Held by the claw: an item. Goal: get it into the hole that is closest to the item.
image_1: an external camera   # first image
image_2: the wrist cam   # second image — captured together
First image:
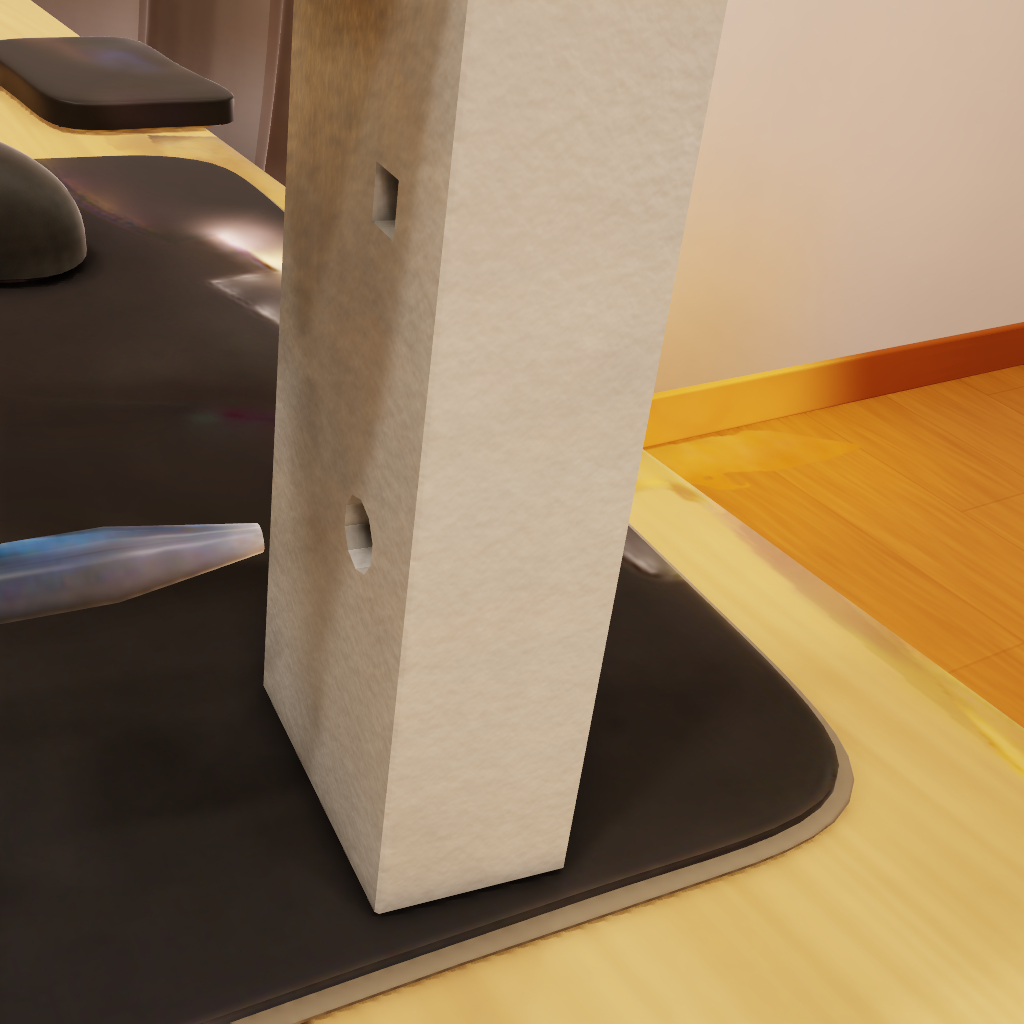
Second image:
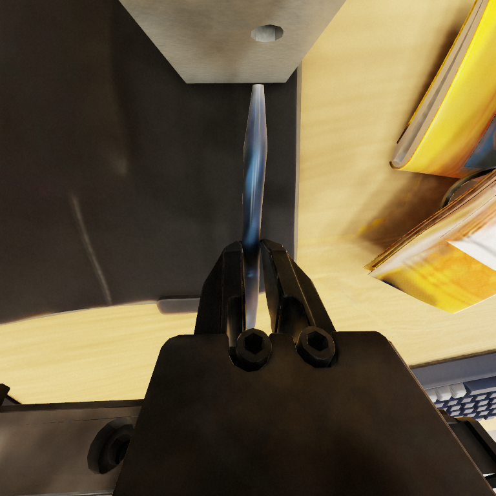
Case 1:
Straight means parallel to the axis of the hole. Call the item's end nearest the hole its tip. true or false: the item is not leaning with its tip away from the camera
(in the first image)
true
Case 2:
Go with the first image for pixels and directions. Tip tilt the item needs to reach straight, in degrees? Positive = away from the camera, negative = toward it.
+4.0°
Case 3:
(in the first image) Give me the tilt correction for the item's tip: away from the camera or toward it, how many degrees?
Away from the camera, 4.0°
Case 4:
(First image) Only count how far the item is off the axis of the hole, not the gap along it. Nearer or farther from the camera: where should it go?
nearer
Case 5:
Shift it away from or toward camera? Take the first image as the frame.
Toward
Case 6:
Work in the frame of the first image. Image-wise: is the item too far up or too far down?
Too far up
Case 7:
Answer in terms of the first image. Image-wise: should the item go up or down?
Down
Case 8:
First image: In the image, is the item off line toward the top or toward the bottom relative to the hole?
Toward the top
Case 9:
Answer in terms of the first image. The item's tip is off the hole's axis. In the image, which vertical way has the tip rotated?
Up
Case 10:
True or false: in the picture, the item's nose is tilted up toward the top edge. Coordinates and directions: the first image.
True
